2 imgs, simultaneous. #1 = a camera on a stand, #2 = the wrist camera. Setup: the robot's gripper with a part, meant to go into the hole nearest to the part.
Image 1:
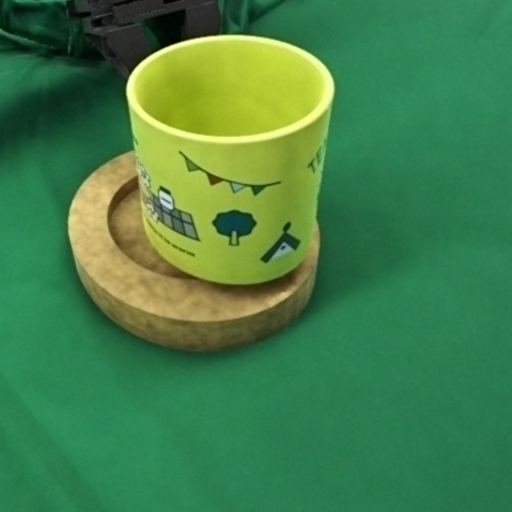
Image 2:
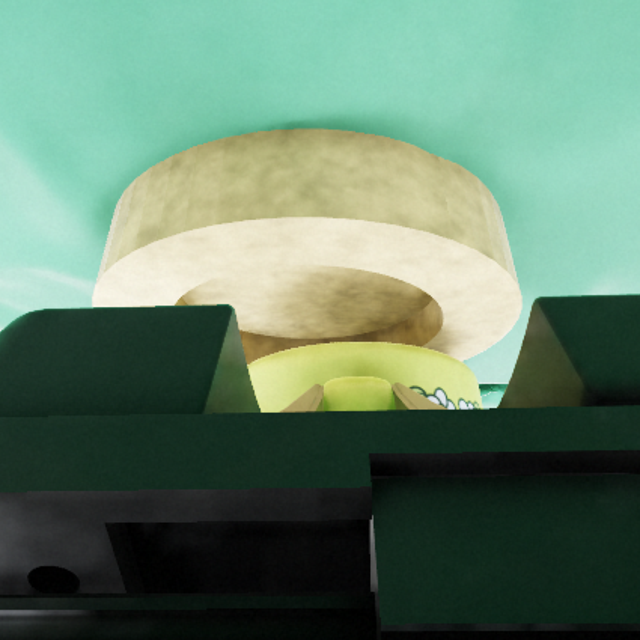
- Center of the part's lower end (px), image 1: (222, 223)
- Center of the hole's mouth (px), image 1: (182, 216)
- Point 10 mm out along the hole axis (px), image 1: (182, 205)
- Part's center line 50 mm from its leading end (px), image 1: (222, 155)
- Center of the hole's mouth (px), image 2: (307, 326)
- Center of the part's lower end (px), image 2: (353, 383)
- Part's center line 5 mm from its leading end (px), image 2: (353, 398)
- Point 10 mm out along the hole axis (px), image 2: (307, 357)
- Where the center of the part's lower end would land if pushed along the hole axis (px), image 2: (351, 347)
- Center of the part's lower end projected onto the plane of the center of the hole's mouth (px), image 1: (223, 237)

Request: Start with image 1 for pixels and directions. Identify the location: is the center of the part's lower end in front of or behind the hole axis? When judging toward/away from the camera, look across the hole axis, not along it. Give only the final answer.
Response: In front

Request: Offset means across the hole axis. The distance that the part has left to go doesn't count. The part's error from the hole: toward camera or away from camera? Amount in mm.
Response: Toward camera, 14.5 mm.

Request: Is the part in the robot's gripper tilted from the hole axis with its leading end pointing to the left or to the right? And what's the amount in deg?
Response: 0°
